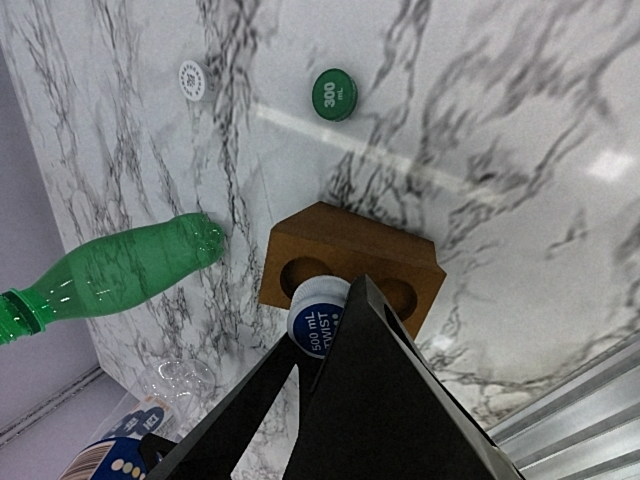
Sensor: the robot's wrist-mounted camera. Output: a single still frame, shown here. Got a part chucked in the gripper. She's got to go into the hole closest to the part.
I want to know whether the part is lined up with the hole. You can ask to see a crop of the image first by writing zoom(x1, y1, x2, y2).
zoom(260, 210, 420, 370)
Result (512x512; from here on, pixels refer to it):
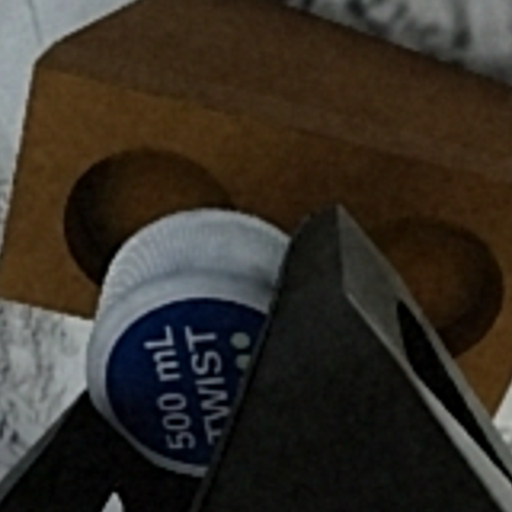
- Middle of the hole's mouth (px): (150, 229)
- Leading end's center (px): (212, 307)
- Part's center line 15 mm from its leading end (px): (207, 384)
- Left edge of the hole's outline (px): (63, 215)
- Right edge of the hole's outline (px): (237, 243)
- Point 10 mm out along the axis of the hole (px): (143, 259)
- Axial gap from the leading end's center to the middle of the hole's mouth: 30 mm
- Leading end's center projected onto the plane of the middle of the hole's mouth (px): (219, 204)

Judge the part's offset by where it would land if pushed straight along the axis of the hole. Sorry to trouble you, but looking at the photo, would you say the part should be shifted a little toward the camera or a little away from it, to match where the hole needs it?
away

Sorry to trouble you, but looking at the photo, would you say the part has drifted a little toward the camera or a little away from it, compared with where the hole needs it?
toward

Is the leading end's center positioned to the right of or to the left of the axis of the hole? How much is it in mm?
Right, 12 mm

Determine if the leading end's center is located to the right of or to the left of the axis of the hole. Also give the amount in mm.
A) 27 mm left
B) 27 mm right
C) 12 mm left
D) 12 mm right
D
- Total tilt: 0°
